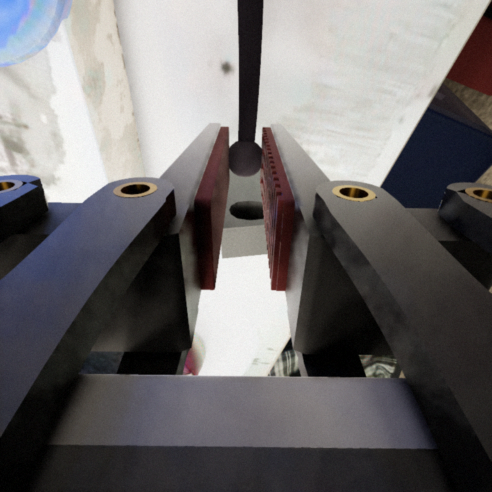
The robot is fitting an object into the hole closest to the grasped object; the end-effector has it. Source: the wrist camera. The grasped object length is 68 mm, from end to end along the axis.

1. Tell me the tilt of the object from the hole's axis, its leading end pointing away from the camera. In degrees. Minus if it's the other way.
-5
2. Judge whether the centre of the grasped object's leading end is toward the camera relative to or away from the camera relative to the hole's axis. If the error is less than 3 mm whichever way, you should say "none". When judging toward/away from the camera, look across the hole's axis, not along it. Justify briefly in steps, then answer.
Leading end at (245, 176), hole at (250, 210)
Gap along the axis ≈ 20.7 mm
Pushed straight in, it lands at (244, 218)
Its miss has a component of 8.1 px toward the camera
Scale that way ≈ 1.31 px/mm
Offset = 8.1 / 1.31 = 6.2 mm
So: toward
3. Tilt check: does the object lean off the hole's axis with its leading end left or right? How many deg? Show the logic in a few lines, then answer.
Leading end at (245, 176)
50 mm back along its center line: (246, 21)
If it were straight, that would be at (245, 22)
The difference has a component of 0.5 px right
At about 3.38 px/mm, that's 0.5 / 3.38 = 0.1 mm
Its back end leans asin(0.1 / 50) = 0° that way
So: 0°
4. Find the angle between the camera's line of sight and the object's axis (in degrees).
66°
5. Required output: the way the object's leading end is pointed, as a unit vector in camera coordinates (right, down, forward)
[-0.01, 0.80, 0.60]
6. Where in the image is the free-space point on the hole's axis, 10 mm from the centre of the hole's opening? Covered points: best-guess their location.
(250, 191)
